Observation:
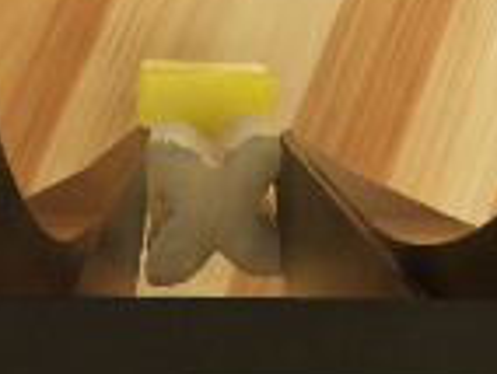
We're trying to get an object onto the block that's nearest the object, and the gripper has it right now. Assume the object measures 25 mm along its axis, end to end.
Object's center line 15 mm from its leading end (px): [212, 195]
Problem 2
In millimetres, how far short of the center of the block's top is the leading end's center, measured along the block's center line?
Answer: Hard to tell when looking along the axis: probably 0 to 19 mm. A side view would settle it.
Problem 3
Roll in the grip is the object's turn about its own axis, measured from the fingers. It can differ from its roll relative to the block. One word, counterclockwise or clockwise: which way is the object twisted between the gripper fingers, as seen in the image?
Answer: counterclockwise
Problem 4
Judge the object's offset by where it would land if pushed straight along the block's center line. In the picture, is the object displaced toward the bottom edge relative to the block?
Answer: Yes
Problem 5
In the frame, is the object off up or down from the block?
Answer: down
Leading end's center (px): [209, 176]
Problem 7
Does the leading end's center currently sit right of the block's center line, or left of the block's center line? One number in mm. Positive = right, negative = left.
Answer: 1.0
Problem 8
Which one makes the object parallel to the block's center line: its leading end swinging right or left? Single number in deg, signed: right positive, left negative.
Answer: -0.9
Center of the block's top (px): [204, 143]
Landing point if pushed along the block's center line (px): [209, 173]
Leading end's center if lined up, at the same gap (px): [205, 146]
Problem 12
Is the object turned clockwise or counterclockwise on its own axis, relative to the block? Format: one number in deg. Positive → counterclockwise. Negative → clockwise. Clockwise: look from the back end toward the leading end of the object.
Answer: 5.3
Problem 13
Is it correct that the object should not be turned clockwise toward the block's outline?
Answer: No
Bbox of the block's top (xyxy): [131, 68, 275, 219]
